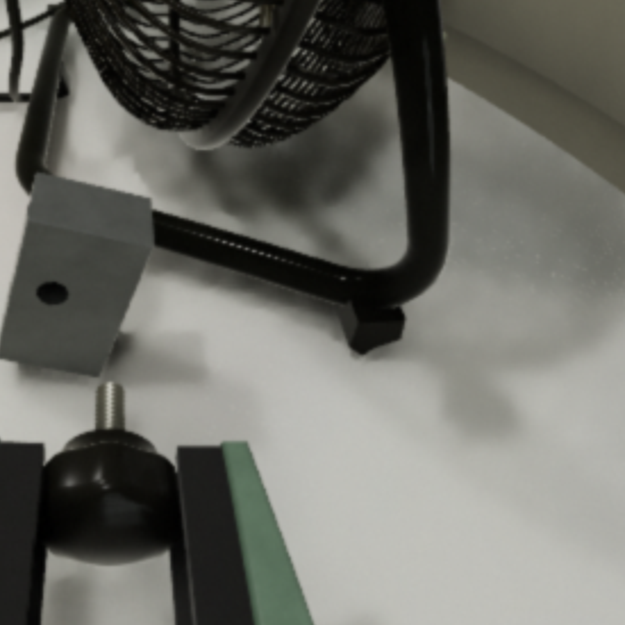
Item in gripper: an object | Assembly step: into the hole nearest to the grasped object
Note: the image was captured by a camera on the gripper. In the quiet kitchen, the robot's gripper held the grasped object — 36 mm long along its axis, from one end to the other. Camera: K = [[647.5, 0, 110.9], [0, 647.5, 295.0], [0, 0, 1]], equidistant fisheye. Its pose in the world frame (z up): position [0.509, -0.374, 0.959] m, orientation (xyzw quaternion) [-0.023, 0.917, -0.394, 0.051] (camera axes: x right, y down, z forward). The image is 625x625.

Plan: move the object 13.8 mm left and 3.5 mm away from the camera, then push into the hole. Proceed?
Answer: Not yet. Swing the object's back end 6° away from the camera, pivoting on its leading end. Then make that move, and slide it straight in.

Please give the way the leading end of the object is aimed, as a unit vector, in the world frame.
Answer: [0.08, -0.99, -0.10]

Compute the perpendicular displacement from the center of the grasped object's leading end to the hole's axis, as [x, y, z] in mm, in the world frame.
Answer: [14.1, 1.0, -1.3]

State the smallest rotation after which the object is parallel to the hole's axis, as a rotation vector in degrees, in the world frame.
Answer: [-6, 0, 0]
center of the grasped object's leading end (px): (110, 392)
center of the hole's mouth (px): (52, 293)
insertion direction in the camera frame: [0.01, -0.69, 0.73]
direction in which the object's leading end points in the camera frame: [0.01, -0.61, 0.79]
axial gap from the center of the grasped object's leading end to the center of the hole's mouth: 31.3 mm
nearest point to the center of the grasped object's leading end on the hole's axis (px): (41, 398)
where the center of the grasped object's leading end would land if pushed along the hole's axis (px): (111, 286)
